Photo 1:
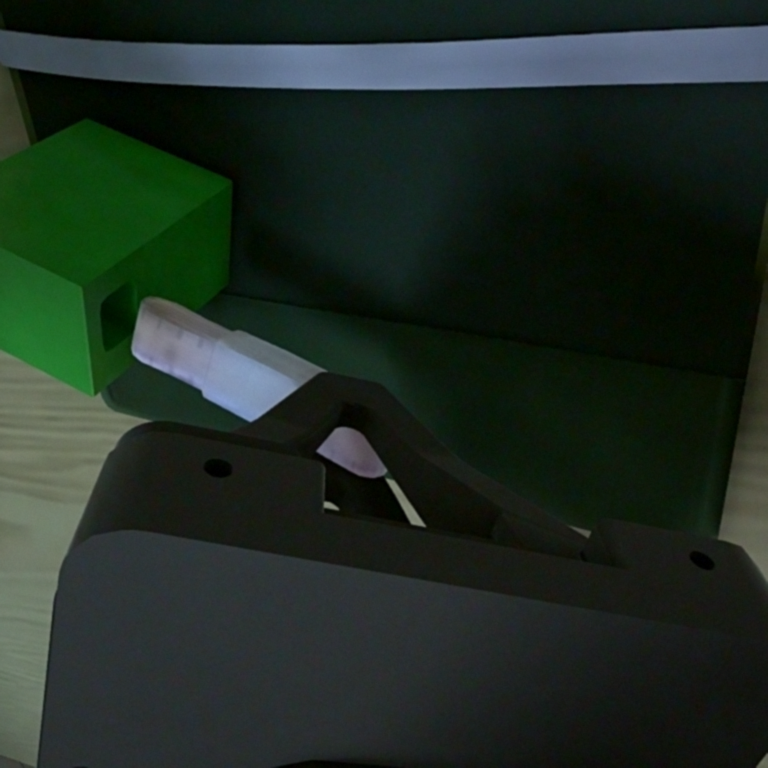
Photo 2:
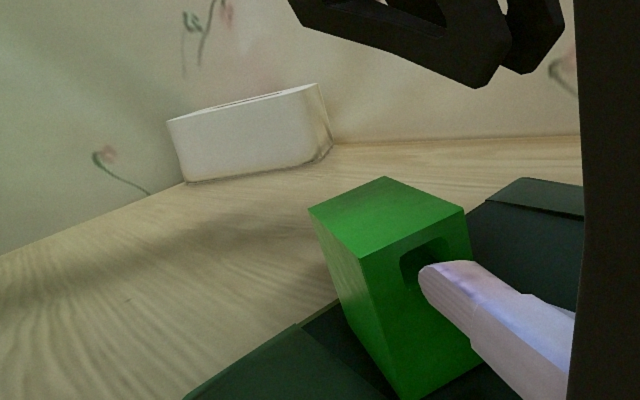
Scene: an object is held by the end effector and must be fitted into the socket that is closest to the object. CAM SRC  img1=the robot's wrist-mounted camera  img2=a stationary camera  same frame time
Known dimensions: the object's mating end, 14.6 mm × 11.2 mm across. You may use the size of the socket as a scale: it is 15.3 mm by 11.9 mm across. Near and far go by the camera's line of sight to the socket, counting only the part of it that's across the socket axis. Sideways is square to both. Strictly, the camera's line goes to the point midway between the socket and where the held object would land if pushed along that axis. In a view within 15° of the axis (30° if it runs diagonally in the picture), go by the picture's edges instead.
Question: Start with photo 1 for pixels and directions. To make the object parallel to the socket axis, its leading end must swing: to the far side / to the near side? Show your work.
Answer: If it were straight, the object would be seen about 60° from end-on
It's seen about 63° from end-on
Its back end leans 63 - 60 = 3° to the far side, so its leading end points to the near side
=> Far side
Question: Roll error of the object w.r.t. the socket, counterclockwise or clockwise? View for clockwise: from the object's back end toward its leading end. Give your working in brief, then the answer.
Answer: Across its leading end, its midline runs from [135, 348] to [146, 296]
Matched to the socket, that would run from [141, 344] to [140, 300]
So it's rolled about 19° clockwise
=> Clockwise
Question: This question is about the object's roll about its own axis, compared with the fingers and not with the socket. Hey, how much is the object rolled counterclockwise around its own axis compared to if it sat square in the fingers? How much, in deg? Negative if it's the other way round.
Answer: -5
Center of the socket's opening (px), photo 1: [119, 315]
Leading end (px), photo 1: [140, 323]
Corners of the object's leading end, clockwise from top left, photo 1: [136, 300], [156, 293], [145, 344], [125, 353]
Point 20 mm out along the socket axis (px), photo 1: [194, 352]
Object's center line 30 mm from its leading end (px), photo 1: [257, 380]
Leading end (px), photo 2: [440, 272]
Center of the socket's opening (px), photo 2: [426, 263]
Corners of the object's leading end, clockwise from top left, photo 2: [419, 263], [463, 256], [460, 282], [416, 289]
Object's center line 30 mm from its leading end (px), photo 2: [537, 348]
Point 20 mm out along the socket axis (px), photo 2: [478, 300]
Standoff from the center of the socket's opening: 5.4 mm
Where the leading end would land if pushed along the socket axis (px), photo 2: [427, 264]
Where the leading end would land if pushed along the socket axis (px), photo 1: [121, 313]
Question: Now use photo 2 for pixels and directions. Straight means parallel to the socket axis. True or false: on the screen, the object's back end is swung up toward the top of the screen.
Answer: False
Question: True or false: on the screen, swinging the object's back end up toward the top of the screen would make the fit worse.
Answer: False
